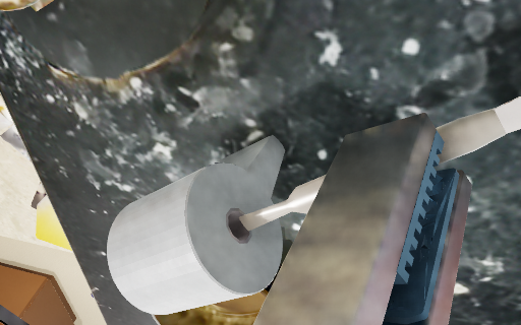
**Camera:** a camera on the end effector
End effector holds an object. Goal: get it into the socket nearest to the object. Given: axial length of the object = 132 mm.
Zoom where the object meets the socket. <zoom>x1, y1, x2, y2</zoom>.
<zoom>210, 160, 320, 270</zoom>
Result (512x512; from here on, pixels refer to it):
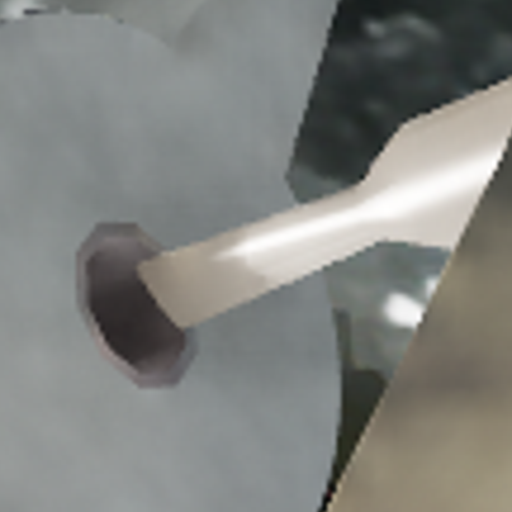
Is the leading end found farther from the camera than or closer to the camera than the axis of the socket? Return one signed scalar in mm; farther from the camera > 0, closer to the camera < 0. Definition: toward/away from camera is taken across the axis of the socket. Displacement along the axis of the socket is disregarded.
-1.5
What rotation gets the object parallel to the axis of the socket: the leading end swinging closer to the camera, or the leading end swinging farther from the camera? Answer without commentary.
Farther
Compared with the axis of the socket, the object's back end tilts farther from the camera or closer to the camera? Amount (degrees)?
Farther, 6 deg
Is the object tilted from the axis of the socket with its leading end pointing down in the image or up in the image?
Down
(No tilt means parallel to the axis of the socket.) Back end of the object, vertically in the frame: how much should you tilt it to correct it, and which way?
2°, down
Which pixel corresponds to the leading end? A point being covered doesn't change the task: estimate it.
(160, 297)
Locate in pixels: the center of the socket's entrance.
(137, 304)
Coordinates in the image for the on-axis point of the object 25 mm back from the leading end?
(459, 176)
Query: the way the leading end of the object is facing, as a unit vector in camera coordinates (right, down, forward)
[-0.78, 0.37, 0.51]
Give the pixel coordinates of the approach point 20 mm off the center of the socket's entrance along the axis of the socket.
(354, 226)
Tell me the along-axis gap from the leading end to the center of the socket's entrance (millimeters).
3.5 mm
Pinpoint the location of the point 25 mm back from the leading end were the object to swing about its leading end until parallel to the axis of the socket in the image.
(445, 194)
